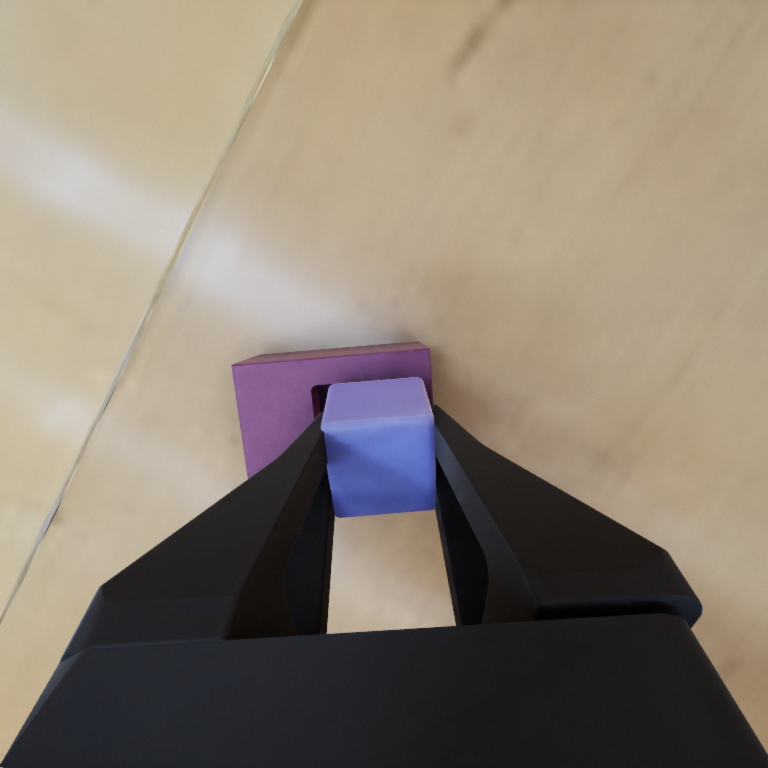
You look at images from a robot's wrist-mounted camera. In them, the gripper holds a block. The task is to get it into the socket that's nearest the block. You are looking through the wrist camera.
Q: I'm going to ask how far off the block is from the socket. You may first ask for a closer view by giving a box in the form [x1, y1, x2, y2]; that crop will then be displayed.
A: [280, 290, 520, 530]
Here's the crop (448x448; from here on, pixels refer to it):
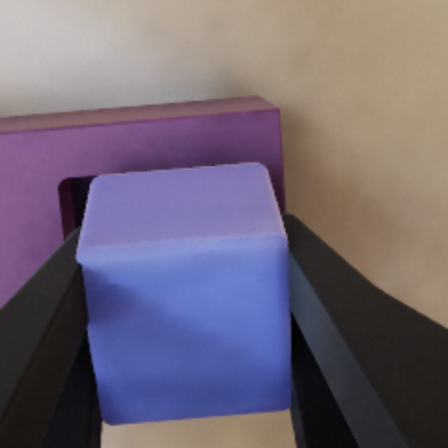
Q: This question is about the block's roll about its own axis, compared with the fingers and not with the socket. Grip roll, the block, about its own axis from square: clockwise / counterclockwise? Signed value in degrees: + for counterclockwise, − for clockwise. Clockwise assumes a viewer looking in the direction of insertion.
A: 1
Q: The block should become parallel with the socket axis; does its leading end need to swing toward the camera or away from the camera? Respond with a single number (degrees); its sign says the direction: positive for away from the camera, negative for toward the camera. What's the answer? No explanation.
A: 15
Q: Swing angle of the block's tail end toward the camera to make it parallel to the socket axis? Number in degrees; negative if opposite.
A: 15
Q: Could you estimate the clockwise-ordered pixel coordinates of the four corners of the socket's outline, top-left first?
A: [56, 178], [238, 163], [251, 344], [77, 360]
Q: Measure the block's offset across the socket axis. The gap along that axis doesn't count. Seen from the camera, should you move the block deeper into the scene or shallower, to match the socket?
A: Deeper
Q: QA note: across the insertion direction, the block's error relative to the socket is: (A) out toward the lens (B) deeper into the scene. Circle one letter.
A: A
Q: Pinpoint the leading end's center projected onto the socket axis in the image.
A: [155, 273]
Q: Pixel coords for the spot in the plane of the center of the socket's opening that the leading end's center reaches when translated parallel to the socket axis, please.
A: [184, 237]
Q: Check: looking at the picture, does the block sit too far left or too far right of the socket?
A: Too far right
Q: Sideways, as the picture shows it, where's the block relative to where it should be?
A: Too far right
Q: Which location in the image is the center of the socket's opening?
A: [156, 263]
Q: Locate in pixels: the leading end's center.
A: [185, 246]
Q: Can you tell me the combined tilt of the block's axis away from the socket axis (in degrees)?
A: 15°
